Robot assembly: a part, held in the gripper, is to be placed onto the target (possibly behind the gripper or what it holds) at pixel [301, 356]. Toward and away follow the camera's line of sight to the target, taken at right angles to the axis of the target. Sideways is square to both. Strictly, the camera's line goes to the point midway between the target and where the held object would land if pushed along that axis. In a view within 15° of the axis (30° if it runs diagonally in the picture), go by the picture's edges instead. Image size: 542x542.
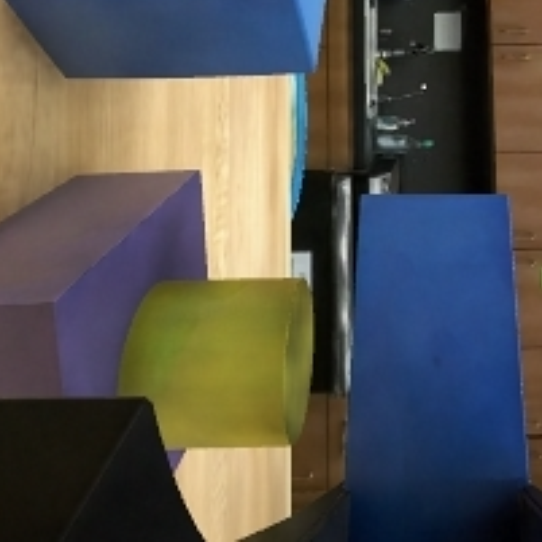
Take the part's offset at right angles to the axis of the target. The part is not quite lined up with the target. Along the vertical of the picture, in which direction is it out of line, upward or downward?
Downward
